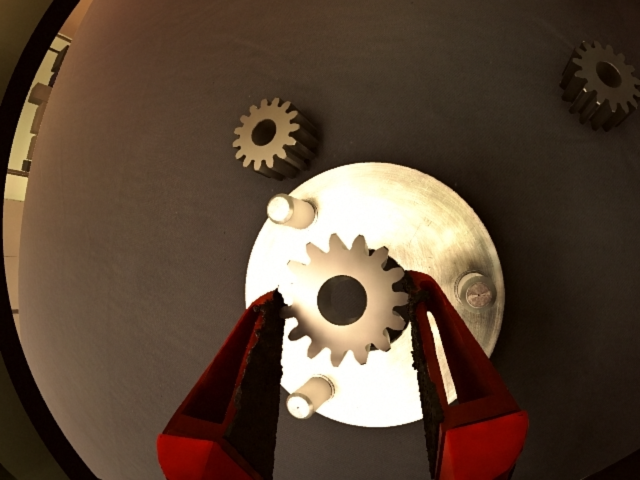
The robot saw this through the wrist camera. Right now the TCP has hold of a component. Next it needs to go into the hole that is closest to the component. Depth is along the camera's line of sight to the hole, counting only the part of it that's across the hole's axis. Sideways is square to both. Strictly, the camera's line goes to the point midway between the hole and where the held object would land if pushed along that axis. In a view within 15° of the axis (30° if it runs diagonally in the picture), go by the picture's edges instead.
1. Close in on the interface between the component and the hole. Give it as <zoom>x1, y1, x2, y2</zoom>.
<zoom>270, 210, 490, 430</zoom>
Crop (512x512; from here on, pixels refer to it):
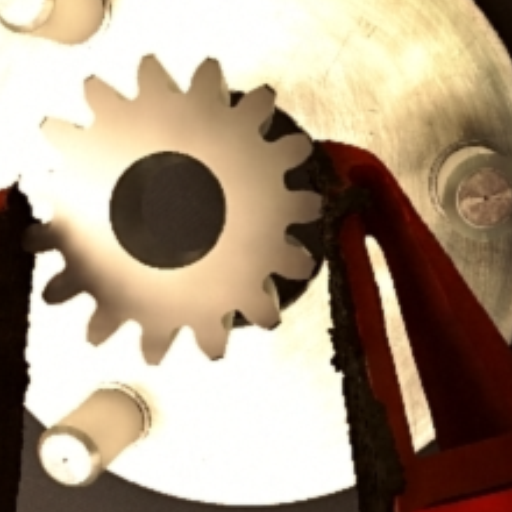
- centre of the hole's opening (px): (212, 211)
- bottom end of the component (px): (186, 206)
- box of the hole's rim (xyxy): [100, 90, 333, 328]
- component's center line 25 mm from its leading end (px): (167, 210)
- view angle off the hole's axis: 17°
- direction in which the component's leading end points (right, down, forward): [0.20, 0.16, 0.97]
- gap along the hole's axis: 31.4 mm
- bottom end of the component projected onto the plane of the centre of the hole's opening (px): (232, 189)
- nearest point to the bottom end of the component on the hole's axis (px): (162, 233)
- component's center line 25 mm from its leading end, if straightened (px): (130, 227)
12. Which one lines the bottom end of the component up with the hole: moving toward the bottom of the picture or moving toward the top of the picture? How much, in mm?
down, 2.7 mm
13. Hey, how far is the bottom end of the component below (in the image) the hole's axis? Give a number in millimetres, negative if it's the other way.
-2.7
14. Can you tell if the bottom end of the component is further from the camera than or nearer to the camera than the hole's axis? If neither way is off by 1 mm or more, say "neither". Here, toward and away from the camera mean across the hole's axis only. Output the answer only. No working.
nearer
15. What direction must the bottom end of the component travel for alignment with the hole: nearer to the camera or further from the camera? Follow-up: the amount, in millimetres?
further, 5.8 mm
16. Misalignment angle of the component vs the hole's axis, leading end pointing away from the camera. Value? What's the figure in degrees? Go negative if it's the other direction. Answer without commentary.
13
